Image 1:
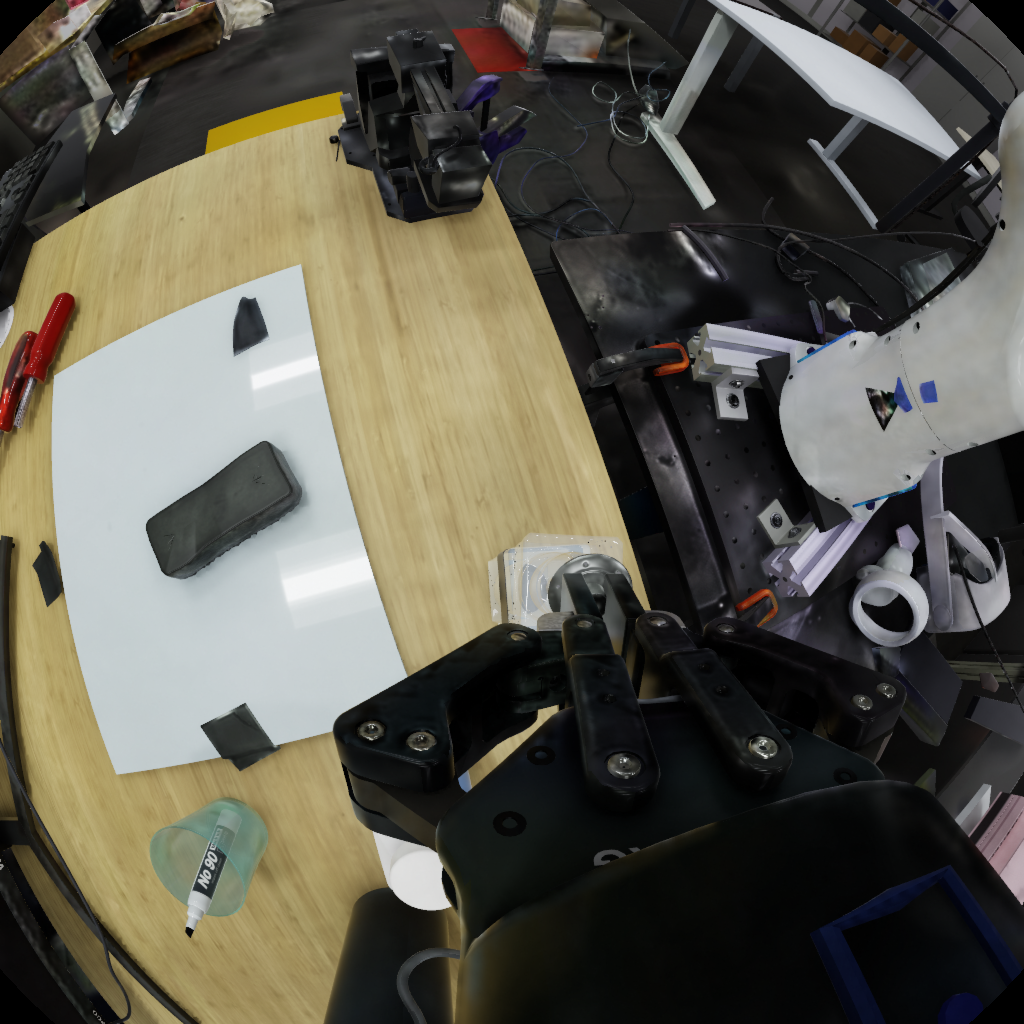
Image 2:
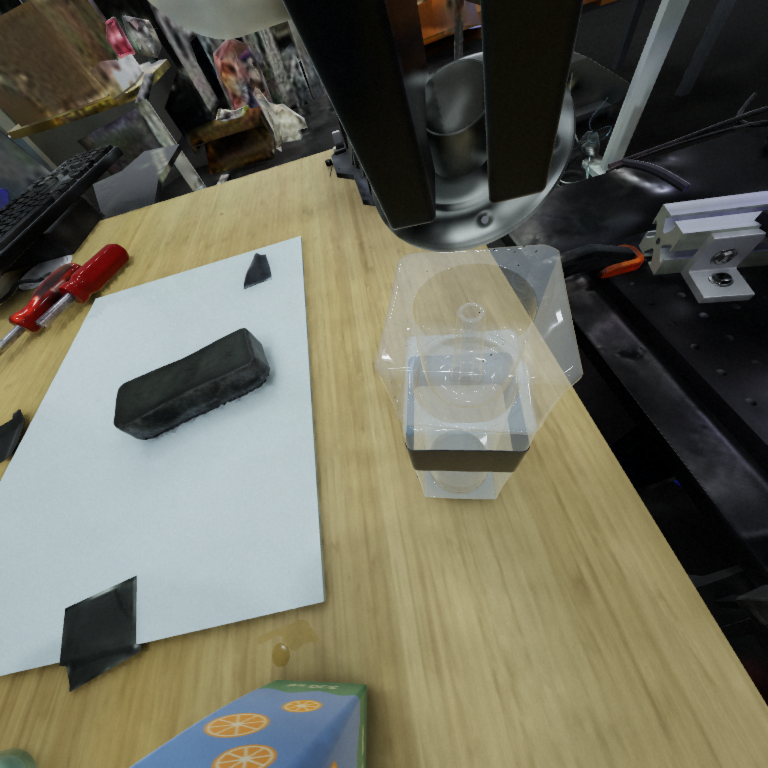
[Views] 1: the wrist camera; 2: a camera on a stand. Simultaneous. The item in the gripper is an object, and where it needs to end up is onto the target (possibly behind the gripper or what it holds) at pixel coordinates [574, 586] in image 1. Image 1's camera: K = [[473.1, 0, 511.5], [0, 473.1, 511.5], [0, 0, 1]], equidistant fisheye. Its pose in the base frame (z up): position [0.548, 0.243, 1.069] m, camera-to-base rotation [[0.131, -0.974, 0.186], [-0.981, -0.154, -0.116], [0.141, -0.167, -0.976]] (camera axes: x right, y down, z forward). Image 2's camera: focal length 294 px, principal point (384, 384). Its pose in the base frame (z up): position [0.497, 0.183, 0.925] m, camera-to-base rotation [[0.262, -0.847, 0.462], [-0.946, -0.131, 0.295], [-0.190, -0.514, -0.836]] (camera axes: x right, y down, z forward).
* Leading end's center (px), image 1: (590, 592)
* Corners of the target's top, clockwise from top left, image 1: (524, 532), (624, 536), (622, 638), (521, 638)
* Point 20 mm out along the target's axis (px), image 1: (588, 586)
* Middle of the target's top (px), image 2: (472, 302)
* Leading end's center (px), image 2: (461, 156)
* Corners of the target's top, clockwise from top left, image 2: (398, 251), (559, 240), (587, 380), (371, 372)
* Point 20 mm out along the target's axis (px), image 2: (478, 229)
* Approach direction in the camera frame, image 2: [0.19, 0.51, 0.84]
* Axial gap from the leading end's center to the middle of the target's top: 34.5 mm
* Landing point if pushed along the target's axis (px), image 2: (457, 309)
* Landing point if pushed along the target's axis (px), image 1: (566, 592)
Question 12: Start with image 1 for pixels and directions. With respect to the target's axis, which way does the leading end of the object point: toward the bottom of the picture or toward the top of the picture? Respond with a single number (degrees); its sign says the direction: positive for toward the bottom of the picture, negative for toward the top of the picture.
-29
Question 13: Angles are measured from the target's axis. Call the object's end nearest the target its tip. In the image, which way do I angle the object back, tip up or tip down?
Tip down
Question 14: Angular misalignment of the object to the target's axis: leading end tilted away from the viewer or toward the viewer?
Away
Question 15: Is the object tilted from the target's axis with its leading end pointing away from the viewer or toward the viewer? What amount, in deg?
8° away
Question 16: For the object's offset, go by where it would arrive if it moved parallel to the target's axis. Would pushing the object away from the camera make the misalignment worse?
No
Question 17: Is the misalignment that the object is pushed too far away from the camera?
No
